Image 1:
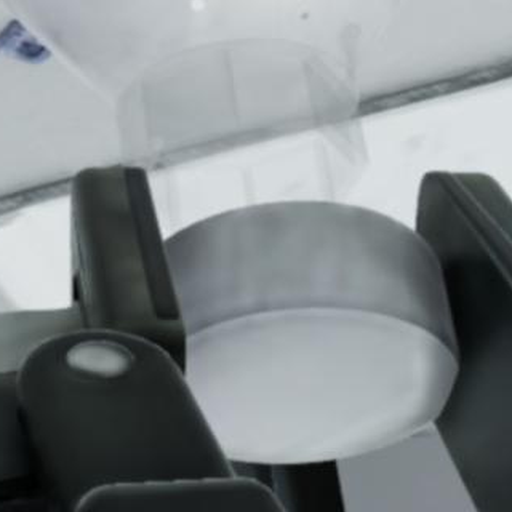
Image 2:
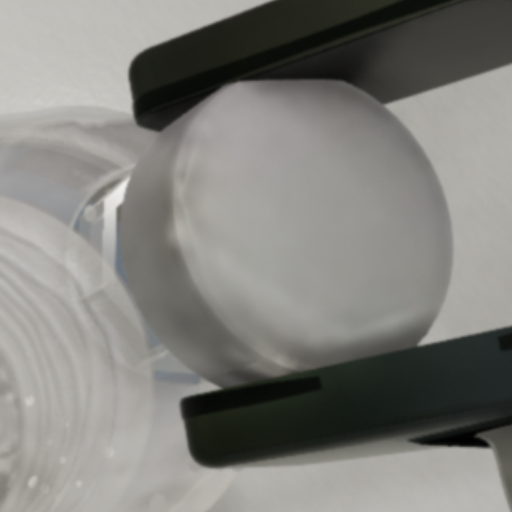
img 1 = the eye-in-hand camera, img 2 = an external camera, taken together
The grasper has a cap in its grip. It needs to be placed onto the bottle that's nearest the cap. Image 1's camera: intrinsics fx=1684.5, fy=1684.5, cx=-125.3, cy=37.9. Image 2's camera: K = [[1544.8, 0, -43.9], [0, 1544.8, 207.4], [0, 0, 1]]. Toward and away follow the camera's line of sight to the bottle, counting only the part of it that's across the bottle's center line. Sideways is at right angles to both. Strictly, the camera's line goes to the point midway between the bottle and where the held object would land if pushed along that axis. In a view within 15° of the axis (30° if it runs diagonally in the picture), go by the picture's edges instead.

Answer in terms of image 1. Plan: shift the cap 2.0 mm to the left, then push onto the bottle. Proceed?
Not yet. Tilt the cap's rear end 5.1° away from the viewer, pivoting on its leading end. Then make that move, and guide it straight on.
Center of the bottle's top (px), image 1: (245, 181)
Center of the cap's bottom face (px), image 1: (282, 284)
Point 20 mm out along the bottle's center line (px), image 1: (272, 363)
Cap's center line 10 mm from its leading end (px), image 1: (295, 375)
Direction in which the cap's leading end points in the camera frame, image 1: [0.04, -0.75, 0.65]
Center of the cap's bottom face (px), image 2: (253, 251)
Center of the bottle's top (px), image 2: (205, 254)
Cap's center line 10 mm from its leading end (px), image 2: (307, 224)
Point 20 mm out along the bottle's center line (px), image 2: (290, 209)
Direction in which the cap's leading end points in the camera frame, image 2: [-0.32, 0.27, 0.91]
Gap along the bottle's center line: 11.6 mm
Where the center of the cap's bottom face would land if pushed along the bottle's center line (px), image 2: (206, 274)
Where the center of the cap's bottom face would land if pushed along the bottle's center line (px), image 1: (266, 181)
